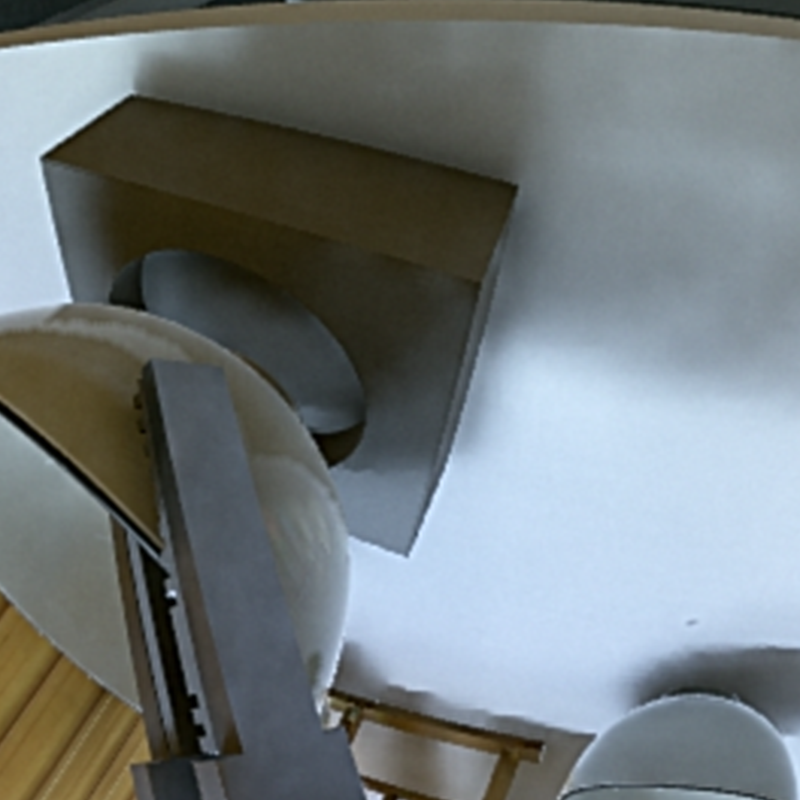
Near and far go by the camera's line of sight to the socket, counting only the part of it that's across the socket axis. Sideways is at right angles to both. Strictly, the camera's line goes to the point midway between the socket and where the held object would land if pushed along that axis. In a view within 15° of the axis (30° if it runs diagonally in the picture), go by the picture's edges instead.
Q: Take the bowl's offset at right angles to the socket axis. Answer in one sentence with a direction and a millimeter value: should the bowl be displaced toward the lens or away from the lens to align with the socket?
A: It should be displaced 5.9 mm away from the lens.

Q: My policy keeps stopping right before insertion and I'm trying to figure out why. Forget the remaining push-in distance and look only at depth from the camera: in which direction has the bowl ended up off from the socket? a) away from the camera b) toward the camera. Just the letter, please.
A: b

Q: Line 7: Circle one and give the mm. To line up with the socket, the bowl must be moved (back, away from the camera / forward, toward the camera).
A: Back, away from the camera, 5.9 mm

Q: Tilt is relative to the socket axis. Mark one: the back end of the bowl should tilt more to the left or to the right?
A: right

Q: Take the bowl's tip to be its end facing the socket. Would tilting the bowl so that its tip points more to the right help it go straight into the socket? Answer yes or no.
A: no

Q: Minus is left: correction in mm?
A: -8.3 mm

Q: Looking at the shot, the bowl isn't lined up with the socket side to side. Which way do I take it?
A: Left

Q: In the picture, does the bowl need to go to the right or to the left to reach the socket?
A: It needs to go to the left.
